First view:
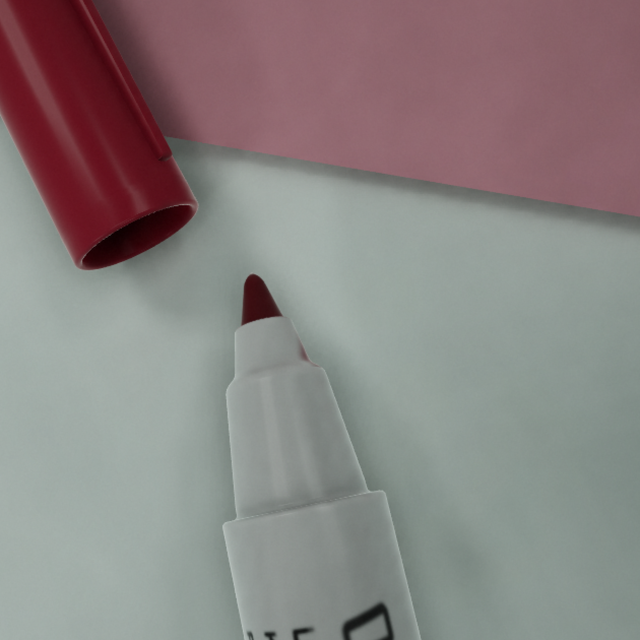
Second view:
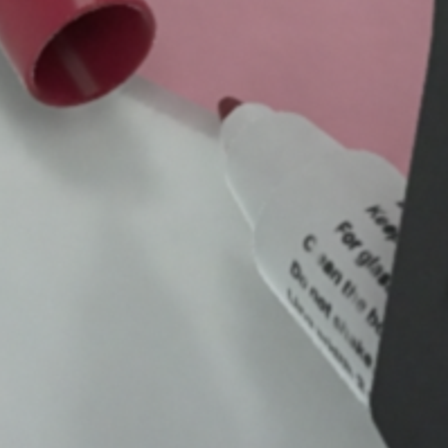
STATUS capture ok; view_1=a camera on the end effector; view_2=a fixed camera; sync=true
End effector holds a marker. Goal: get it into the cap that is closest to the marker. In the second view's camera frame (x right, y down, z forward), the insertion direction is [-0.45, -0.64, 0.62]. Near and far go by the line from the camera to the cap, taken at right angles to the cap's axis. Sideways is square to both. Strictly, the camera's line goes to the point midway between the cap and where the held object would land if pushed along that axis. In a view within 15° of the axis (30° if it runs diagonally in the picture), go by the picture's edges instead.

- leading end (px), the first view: (251, 271)
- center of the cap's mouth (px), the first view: (138, 238)
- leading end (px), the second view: (221, 100)
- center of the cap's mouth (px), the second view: (92, 55)
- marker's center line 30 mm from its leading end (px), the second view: (353, 249)
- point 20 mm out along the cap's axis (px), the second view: (184, 189)
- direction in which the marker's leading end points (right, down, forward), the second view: [-0.36, -0.41, 0.84]
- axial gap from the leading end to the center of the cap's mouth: 9.9 mm
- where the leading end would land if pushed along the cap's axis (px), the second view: (176, 36)
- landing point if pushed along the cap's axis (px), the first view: (208, 189)
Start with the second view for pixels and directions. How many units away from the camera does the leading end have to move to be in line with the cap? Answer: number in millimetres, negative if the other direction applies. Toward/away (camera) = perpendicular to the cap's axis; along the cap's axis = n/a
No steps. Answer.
-6.0
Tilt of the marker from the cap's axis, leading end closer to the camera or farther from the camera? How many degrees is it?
farther, 19 deg
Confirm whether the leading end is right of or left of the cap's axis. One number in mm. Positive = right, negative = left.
8.4
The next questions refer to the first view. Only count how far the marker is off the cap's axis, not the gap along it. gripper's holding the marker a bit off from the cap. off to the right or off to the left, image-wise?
to the right
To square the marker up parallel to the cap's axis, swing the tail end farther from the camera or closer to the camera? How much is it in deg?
farther, 12 deg
